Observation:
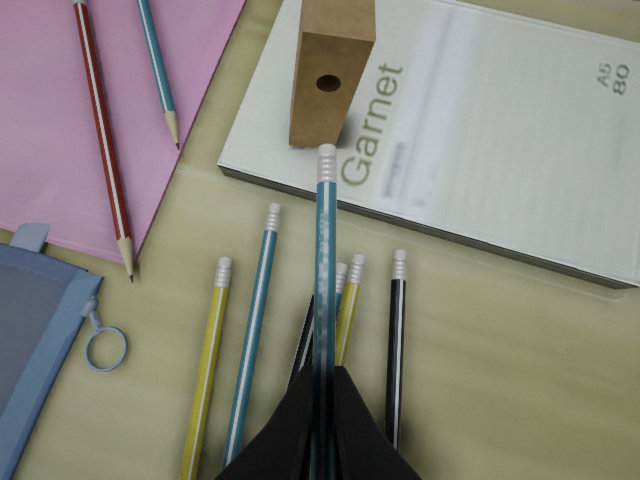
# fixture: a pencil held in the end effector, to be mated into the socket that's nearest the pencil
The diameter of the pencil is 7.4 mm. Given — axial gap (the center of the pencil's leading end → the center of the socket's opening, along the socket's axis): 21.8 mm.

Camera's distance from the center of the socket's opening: 13.4 cm

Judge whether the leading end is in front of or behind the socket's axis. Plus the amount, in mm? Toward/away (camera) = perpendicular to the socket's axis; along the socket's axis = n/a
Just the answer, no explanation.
Behind, 6.6 mm

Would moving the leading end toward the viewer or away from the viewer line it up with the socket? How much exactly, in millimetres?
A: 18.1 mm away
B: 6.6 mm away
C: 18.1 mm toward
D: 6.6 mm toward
D
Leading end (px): (327, 146)

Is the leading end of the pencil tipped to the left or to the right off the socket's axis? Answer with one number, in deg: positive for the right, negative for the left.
0
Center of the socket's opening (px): (328, 83)
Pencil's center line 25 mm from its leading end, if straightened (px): (326, 211)

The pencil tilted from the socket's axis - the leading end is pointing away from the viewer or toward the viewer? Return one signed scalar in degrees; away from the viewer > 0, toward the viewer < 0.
0

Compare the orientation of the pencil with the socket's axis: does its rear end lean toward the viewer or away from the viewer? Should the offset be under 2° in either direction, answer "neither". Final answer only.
neither
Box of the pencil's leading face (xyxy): [318, 142, 336, 151]
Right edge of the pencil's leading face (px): (336, 147)
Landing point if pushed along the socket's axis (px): (328, 95)
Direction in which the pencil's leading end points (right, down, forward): [0.02, -0.97, 0.24]
